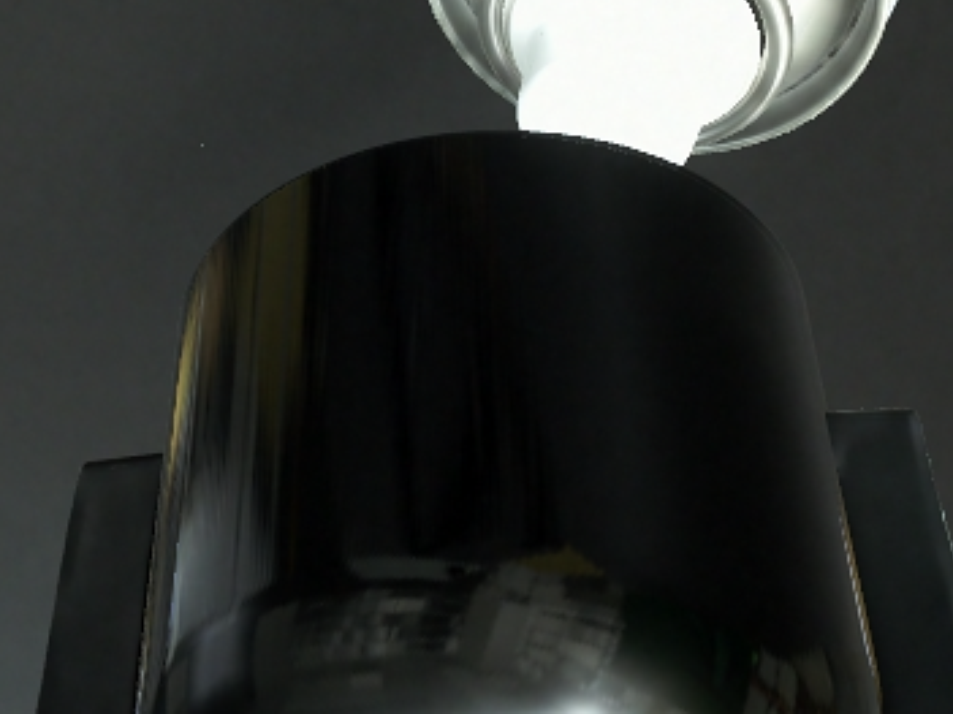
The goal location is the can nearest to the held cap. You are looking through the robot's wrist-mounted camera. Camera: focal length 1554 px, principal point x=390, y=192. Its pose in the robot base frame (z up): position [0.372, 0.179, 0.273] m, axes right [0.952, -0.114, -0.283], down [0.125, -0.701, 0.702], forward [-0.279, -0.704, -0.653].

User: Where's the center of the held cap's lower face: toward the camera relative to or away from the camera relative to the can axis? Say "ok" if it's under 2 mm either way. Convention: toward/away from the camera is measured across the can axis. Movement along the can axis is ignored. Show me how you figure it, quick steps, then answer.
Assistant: Leading end at x=489, y=353, can at x=602, y=131
Gap along the axis ≈ 28.9 mm
Pushed straight on, it lands at x=561, y=125
Its miss has a component of 5.5 px away from the camera
Scale that way ≈ 7.34 px/mm
Offset = 5.5 / 7.34 = 0.7 mm
Answer: ok

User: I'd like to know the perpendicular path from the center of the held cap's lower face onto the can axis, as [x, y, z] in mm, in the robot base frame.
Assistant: [4.0, -0.2, 0.0]

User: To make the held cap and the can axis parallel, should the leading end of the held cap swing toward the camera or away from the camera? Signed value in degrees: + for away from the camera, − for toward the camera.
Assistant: -3

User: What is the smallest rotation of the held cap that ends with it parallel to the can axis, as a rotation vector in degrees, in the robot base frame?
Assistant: [0, -16, 0]

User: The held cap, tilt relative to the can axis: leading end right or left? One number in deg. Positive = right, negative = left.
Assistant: -16

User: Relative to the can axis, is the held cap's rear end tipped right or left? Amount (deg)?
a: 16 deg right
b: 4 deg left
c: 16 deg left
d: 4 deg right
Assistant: a
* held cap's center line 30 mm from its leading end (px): x=504, y=682
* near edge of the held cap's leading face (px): x=547, y=129
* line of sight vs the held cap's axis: 52 deg
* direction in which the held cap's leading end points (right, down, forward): [0.01, -0.72, 0.70]
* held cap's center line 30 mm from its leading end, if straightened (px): x=389, y=671
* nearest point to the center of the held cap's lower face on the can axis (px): x=535, y=362
